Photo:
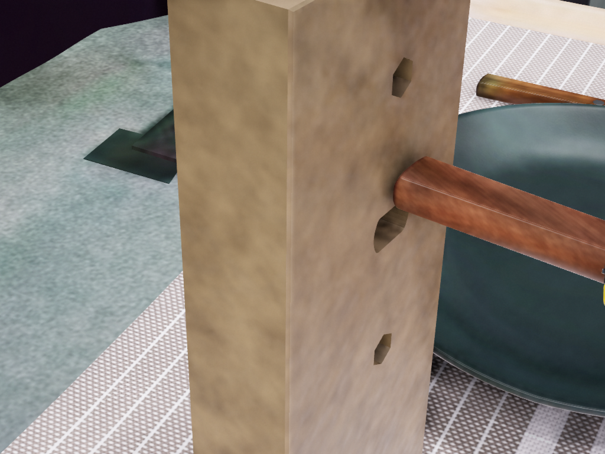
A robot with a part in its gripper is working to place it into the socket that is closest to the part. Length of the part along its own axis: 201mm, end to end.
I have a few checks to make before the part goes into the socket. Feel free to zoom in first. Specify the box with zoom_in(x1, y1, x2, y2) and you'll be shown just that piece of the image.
zoom_in(275, 30, 605, 360)
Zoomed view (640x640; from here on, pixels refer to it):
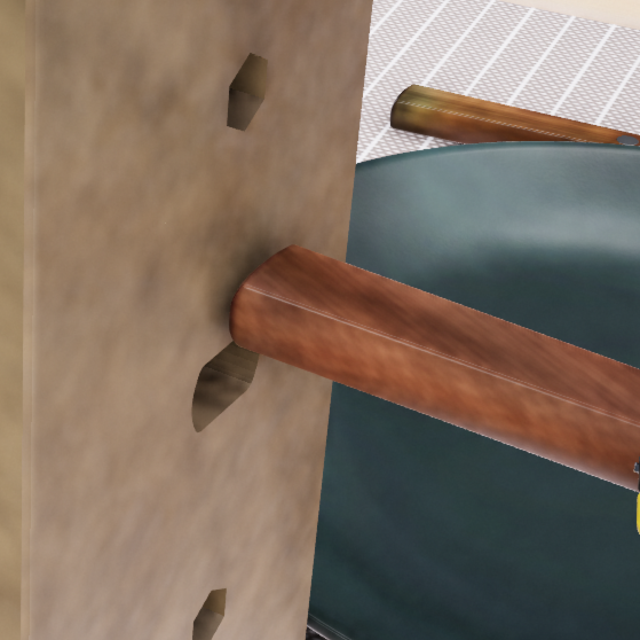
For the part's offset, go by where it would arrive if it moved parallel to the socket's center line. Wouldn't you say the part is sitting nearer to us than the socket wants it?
Yes
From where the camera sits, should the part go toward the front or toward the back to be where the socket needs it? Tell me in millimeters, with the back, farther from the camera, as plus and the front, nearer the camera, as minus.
+4.3 mm
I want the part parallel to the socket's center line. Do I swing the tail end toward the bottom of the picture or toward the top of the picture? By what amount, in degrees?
0°
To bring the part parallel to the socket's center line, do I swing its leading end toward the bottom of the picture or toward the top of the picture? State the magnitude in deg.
0°
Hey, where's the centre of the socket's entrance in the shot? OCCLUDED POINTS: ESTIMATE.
(226, 377)
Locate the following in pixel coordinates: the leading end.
(249, 289)
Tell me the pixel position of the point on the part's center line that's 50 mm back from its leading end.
(612, 418)
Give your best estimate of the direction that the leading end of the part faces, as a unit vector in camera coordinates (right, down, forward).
[-0.82, -0.33, 0.46]
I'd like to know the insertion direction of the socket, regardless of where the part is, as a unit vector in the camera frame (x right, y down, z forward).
[-0.82, -0.33, 0.47]
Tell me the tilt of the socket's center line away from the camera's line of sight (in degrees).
67°
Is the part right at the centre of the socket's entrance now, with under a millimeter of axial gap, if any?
yes
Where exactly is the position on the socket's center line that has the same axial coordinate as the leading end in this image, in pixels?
(230, 379)
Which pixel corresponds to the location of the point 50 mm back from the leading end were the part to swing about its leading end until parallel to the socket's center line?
(612, 417)
